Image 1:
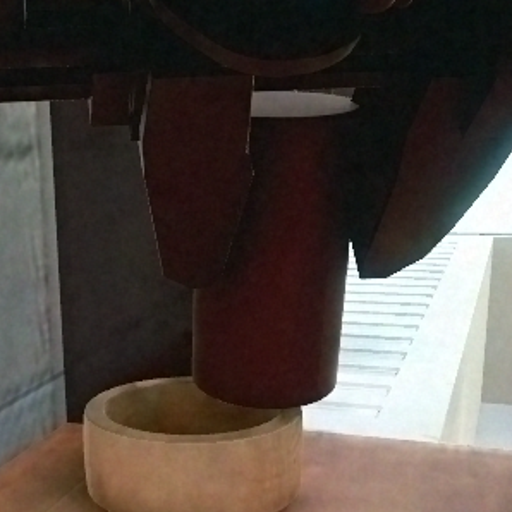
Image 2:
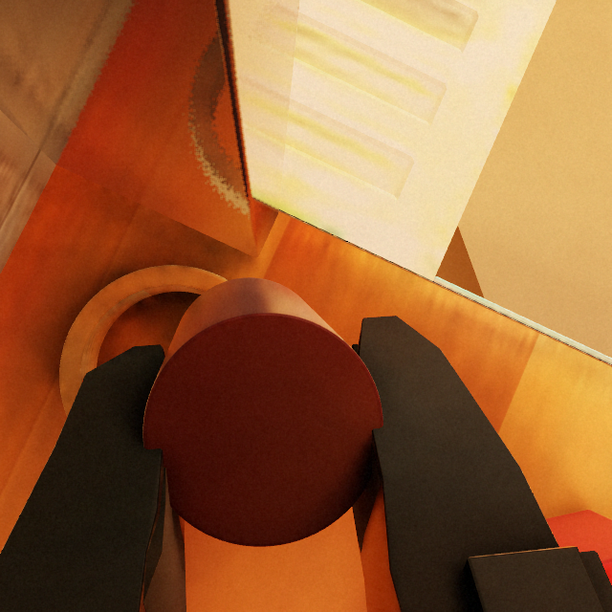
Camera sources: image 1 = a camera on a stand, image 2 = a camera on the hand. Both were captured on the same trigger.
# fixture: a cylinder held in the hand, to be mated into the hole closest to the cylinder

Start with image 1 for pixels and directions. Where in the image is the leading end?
(263, 378)
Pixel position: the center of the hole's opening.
(191, 405)
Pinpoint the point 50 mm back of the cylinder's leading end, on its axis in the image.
(278, 107)
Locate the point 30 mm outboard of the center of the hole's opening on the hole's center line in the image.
(189, 244)
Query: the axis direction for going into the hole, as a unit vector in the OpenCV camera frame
[0.04, 0.96, 0.28]
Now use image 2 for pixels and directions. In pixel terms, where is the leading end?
(249, 351)
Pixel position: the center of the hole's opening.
(171, 374)
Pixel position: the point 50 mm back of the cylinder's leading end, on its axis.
(265, 431)
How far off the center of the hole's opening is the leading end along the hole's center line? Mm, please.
3.5 mm
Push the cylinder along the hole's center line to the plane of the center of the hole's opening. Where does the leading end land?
(248, 351)
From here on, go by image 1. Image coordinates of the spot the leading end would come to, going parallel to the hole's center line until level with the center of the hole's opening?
(263, 395)
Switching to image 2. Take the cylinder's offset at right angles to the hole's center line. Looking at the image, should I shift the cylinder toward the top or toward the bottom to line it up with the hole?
Shift it toward the bottom of the image.
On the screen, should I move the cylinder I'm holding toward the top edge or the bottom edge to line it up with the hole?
bottom
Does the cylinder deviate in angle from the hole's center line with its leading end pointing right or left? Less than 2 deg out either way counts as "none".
none
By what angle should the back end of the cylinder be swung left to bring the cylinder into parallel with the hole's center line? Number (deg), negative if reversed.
1
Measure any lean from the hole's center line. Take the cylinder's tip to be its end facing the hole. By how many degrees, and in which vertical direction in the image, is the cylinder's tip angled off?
9° up
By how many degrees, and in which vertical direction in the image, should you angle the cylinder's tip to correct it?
9° down
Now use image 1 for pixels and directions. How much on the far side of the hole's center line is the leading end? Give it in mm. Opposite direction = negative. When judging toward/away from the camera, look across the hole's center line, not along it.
6.1
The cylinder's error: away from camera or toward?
Away from the camera.
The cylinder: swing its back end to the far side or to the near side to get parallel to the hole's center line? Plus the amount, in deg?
far side, 9 deg
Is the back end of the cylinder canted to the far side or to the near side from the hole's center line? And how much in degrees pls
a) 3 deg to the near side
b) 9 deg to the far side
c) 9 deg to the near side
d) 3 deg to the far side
c
